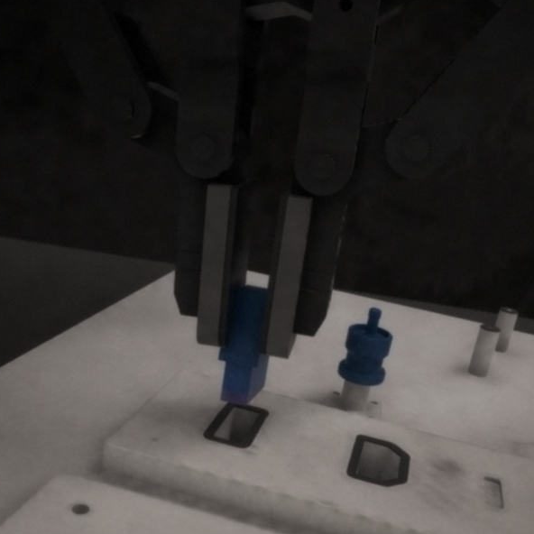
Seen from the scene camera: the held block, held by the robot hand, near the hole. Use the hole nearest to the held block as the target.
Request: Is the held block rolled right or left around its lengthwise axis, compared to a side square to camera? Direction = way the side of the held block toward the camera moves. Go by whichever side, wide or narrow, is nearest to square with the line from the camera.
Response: left
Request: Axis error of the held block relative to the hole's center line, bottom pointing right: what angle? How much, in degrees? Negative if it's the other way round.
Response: 1
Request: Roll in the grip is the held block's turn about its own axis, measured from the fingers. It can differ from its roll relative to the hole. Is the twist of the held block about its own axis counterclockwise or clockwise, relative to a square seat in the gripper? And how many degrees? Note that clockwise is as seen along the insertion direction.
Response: clockwise, 6°
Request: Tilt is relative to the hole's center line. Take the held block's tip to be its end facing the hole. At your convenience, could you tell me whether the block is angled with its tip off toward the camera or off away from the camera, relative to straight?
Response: Toward
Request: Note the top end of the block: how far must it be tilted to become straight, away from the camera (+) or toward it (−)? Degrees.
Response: -6°
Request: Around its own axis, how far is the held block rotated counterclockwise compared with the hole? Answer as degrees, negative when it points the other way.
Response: -1
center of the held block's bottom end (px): x=243, y=393
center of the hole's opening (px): x=237, y=423
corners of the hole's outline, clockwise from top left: x=234, y=404, x=261, y=411, x=241, y=443, x=211, y=435
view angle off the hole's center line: 63°
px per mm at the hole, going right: 3.9
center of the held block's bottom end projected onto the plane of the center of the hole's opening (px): x=238, y=423
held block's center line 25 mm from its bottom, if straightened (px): x=258, y=299
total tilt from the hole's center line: 6°
